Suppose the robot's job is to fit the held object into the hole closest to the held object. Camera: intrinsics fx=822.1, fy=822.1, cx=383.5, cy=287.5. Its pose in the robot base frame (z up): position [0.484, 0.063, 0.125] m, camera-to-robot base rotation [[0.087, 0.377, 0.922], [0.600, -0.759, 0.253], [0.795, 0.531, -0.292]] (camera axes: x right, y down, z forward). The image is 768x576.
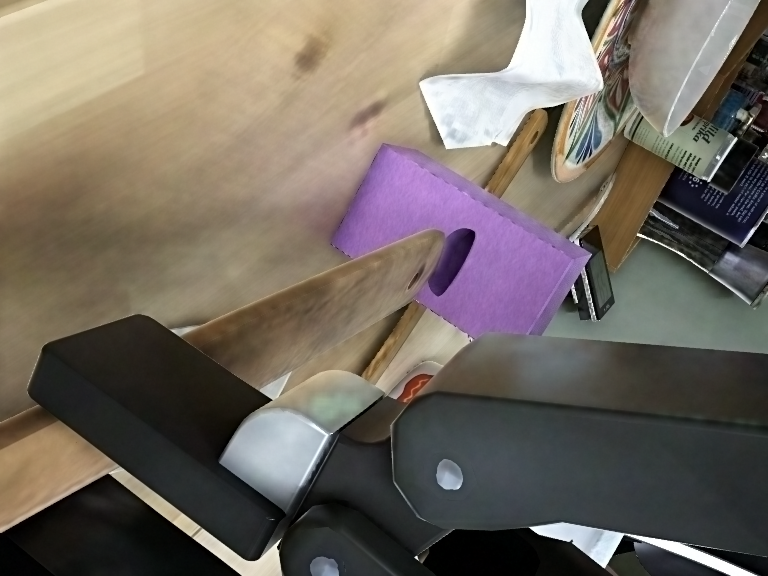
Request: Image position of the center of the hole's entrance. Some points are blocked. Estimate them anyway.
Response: (448,259)
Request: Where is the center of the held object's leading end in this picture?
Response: (422,260)
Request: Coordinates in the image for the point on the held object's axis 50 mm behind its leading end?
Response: (367,287)
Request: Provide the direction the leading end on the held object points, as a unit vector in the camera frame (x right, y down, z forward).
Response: [0.34, -0.17, 0.92]
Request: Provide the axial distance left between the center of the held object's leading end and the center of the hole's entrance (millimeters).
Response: 48 mm
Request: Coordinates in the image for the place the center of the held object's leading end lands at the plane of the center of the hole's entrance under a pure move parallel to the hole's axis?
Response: (466,254)
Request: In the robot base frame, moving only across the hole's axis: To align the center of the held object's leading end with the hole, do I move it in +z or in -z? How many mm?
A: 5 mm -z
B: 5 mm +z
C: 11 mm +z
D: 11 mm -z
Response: A
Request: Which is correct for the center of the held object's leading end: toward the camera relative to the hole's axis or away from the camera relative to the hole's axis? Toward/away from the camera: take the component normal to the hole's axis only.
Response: Toward
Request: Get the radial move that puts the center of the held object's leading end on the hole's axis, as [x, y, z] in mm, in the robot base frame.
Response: [3.0, -4.8, -5.1]
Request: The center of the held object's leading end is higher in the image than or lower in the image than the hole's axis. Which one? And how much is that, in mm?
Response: Higher, 1 mm
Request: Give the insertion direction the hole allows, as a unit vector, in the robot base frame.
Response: [0.85, 0.53, 0.00]
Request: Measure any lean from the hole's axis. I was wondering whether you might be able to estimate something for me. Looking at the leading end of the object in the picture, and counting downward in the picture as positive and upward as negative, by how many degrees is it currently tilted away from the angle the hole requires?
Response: -5°
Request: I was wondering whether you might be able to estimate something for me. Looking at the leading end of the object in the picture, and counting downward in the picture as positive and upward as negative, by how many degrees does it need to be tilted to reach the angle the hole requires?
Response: +5°
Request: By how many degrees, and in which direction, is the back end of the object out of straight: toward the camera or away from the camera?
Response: 2°, toward the camera
